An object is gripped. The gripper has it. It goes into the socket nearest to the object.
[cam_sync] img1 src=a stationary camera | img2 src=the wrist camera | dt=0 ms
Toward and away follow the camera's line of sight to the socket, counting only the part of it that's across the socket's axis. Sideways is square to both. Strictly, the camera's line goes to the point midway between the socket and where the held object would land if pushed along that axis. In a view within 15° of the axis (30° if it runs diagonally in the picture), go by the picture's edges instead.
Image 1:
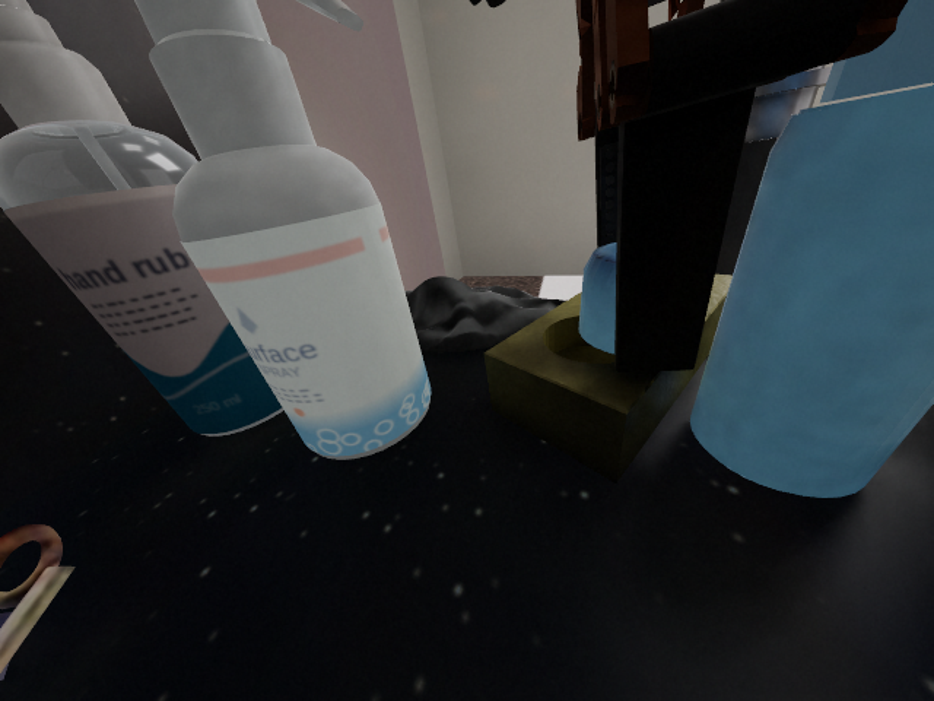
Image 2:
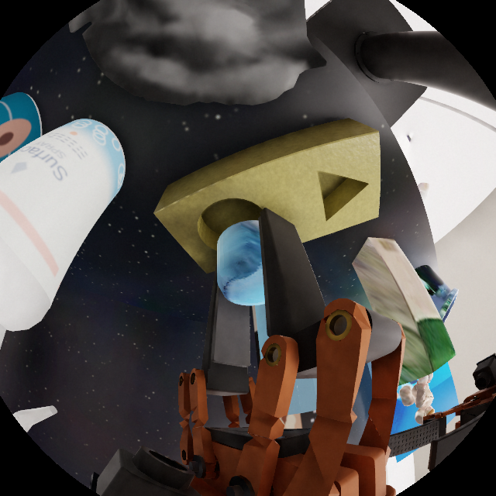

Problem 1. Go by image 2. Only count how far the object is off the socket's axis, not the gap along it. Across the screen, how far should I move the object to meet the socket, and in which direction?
8.9 mm to the left
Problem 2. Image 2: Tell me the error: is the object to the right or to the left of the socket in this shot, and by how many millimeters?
To the right, 8.9 millimeters
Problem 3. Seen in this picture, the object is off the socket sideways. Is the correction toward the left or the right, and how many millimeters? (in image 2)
Toward the left, 8.9 mm
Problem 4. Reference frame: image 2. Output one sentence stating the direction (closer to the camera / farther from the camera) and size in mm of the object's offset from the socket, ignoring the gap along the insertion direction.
The object is 10.5 mm farther from the camera.
